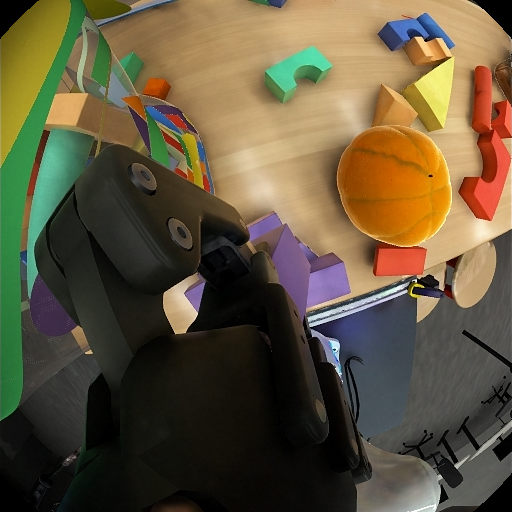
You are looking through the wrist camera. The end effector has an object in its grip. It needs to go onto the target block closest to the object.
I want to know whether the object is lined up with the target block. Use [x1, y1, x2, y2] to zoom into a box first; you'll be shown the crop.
[160, 180, 340, 360]
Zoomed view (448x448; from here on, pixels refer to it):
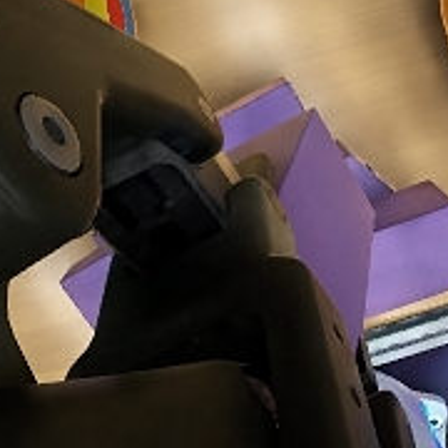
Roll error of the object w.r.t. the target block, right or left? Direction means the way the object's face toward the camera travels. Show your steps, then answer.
Across its leading end, its midline runs from (205,161) to (268,257)
Matched to the target block, that would run from (207,161) to (266,257)
So it's rolled about 2° left
Answer: Left
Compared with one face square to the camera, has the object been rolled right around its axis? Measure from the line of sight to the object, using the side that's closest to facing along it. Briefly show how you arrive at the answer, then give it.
Across its leading end, its midline runs from (205,161) to (268,257)
Square to the camera, that would run from (185,182) to (289,239)
So it's rolled about 33° right
Answer: Yes
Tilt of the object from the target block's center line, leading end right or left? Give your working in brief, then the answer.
Leading end at (237,210)
10 mm back along its center line: (228,227)
If it were straight, that would be at (237,221)
The difference has a component of 8.4 px left
At about 3.47 px/mm, that's 8.4 / 3.47 = 2.4 mm
Its back end leans asin(2.4 / 10) = 14° that way, so its leading end points right
Answer: Right
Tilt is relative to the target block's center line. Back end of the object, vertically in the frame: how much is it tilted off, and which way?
11°, down
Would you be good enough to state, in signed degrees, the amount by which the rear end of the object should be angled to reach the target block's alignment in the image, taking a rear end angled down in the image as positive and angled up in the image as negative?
-11°
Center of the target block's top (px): (234,158)
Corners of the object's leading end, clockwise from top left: (116,209), (315,105), (376,212), (176,293)
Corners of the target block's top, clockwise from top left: (139,163), (288,79), (329,154), (182,234)
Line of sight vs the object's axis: 32 deg
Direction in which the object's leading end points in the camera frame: [0.25, -0.43, 0.87]
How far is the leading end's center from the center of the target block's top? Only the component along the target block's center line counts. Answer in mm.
Can't tell exactly from nearly end-on: roughly 75 to 101 mm. A side view would settle it.
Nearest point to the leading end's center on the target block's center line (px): (229,214)
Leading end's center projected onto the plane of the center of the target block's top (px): (239,156)
